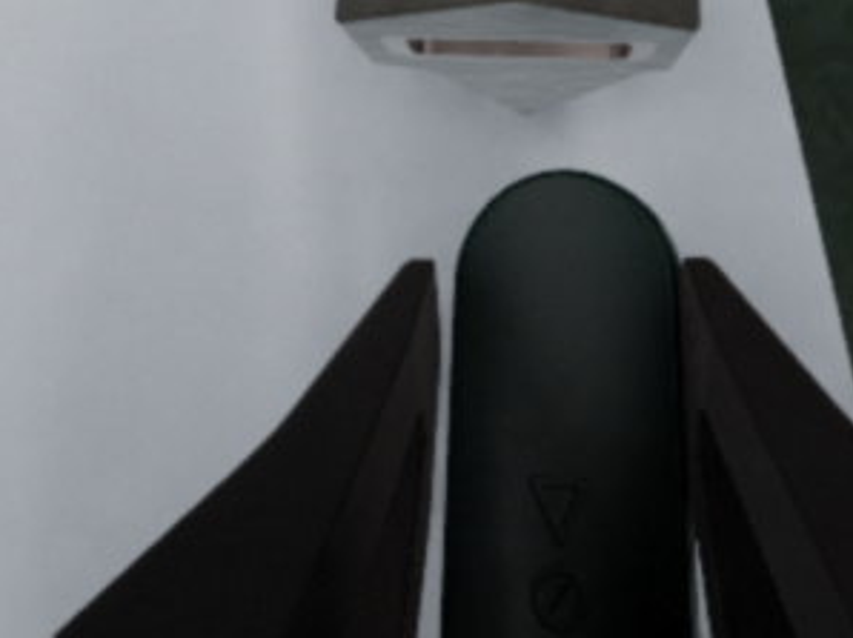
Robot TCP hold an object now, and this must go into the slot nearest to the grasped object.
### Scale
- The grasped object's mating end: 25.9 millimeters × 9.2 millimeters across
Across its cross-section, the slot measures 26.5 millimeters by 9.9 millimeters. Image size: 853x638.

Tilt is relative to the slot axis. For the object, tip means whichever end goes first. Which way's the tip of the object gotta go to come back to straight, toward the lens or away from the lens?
Toward
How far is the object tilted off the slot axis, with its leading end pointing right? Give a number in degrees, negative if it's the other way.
-1
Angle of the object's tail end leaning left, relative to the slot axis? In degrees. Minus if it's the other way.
-1
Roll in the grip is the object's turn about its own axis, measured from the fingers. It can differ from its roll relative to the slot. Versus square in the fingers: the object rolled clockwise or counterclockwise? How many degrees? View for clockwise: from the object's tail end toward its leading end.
Counterclockwise, 15°
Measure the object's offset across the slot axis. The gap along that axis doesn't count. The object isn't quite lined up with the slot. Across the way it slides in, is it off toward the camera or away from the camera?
away
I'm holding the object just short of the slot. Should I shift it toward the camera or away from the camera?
I should shift it toward the camera.
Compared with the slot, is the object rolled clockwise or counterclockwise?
Counterclockwise
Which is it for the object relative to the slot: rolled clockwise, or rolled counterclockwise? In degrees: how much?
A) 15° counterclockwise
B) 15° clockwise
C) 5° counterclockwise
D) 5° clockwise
A
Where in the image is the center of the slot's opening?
(519, 49)
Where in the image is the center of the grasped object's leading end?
(569, 172)
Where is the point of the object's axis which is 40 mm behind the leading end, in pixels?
(568, 557)
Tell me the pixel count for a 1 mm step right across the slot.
8.4
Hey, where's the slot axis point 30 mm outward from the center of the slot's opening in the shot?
(510, 317)
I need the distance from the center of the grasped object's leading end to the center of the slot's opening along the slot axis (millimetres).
14 mm
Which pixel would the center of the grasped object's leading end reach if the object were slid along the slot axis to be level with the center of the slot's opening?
(571, 58)
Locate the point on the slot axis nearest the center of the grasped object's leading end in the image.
(515, 167)
